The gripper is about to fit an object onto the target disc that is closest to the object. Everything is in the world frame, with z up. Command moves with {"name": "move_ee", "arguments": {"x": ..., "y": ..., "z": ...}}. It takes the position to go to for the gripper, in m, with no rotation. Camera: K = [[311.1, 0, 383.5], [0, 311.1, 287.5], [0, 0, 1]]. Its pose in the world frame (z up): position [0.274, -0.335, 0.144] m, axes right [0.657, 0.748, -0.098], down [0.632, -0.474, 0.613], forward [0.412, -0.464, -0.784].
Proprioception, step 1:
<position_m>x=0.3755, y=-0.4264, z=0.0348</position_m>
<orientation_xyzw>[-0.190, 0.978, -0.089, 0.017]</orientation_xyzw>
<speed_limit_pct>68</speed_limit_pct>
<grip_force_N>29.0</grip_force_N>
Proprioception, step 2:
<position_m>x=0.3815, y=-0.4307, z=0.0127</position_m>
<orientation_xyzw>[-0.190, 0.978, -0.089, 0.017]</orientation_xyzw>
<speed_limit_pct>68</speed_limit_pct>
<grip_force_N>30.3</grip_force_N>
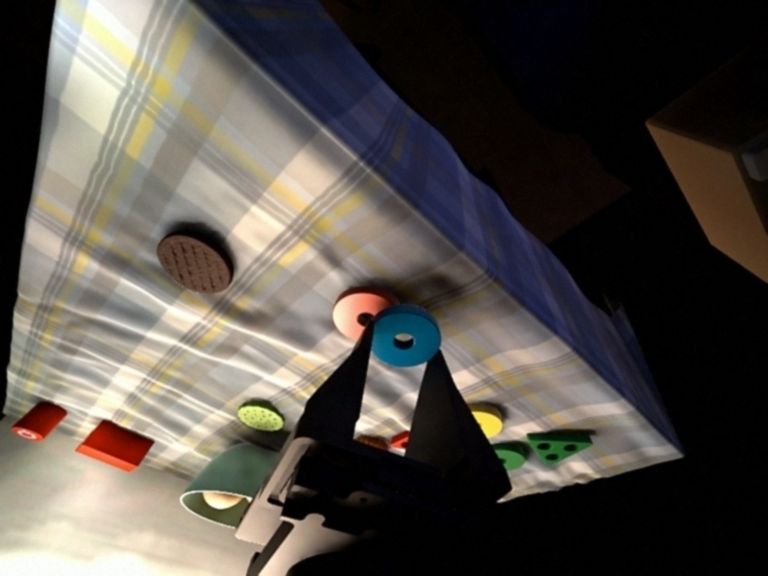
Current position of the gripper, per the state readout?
x=0.3815, y=-0.4307, z=0.0127

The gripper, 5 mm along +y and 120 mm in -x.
{"name": "move_ee", "arguments": {"x": 0.2615, "y": -0.4257, "z": 0.0127}}

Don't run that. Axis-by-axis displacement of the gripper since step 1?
x=0.0060, y=-0.0043, z=-0.0221

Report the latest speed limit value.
68%
